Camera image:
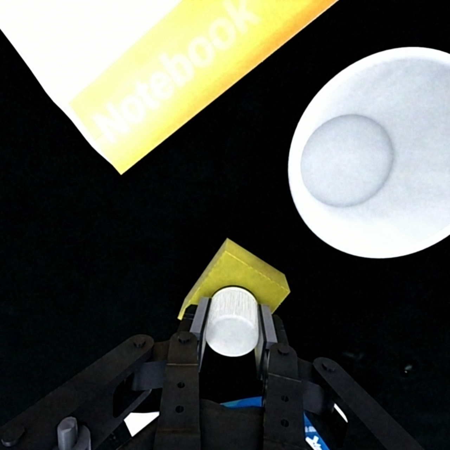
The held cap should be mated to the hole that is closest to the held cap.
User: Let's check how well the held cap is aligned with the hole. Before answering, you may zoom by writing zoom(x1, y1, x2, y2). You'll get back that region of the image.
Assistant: zoom(180, 260, 280, 360)
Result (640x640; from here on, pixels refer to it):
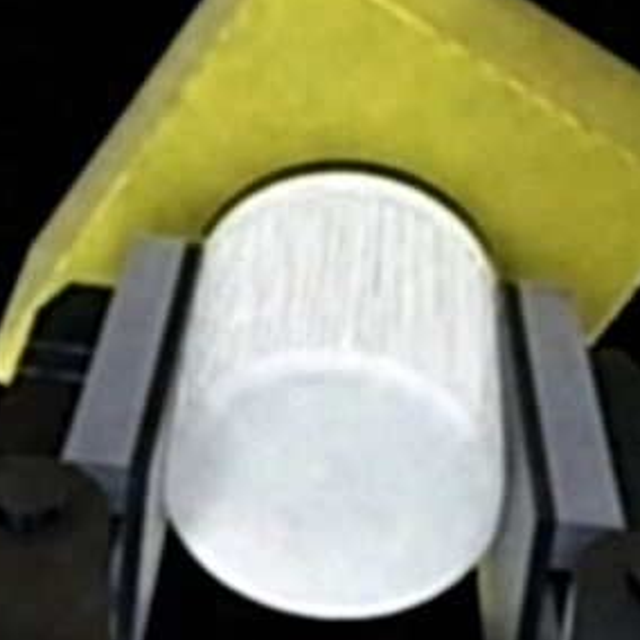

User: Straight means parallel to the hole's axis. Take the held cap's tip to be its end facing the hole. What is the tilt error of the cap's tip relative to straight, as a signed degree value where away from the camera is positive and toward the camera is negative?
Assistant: -6.3°

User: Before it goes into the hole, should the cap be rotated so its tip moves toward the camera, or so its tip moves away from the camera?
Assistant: It should be rotated so its tip moves away from the camera.

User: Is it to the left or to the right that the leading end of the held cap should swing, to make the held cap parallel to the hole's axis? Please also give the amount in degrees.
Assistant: 0.6 deg left

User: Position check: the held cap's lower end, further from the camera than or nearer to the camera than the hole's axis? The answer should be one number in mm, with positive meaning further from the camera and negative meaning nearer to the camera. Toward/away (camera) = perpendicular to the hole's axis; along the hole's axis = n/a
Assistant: -2.1

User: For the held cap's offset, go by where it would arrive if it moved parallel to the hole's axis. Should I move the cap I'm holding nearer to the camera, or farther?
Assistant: I should move it farther.

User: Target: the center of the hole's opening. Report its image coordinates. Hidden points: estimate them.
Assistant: [343, 302]

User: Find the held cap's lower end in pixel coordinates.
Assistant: [344, 298]

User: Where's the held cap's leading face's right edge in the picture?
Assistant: [495, 309]

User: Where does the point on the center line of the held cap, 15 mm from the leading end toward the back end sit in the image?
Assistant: [336, 408]

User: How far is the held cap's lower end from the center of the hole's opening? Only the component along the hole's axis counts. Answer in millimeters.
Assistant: 2.5 mm

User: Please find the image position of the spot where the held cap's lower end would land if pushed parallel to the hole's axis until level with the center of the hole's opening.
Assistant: [344, 284]

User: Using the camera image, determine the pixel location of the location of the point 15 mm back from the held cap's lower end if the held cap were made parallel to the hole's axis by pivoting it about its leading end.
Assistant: [339, 393]
